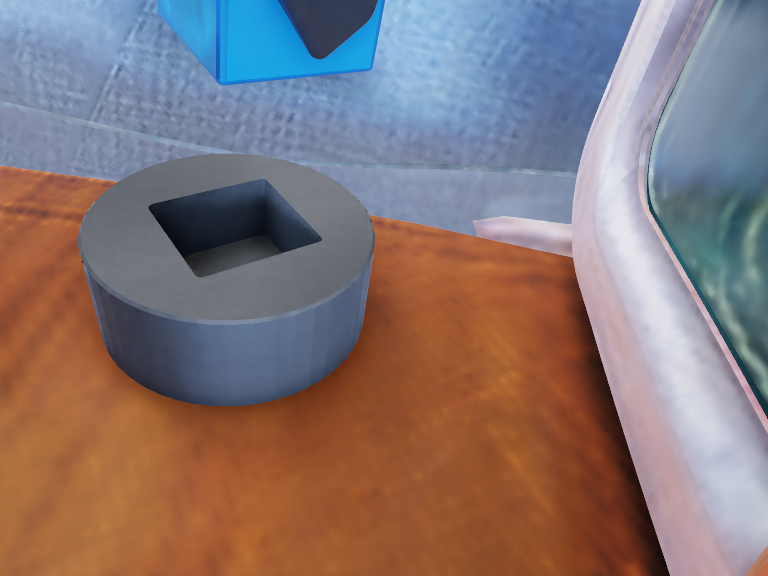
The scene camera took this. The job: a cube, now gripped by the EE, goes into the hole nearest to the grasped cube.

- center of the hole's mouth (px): (234, 222)
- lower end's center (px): (265, 42)
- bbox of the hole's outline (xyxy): [146, 177, 324, 279]
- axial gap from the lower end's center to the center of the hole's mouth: 42 mm
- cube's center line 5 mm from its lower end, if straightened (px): (264, 13)
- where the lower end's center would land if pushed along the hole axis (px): (265, 232)
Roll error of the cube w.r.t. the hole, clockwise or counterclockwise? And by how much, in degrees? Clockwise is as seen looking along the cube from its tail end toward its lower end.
clockwise, 1.7 degrees
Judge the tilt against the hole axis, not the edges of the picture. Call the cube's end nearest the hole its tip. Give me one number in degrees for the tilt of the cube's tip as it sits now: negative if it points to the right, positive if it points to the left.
+2.9°
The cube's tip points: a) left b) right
a
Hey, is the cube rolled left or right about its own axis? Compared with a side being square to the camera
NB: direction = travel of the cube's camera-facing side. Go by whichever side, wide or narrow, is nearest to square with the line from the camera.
right
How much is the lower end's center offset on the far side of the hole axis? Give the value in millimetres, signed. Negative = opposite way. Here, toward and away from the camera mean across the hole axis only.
-4
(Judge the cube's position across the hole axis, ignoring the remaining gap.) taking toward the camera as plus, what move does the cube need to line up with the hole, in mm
-4 mm
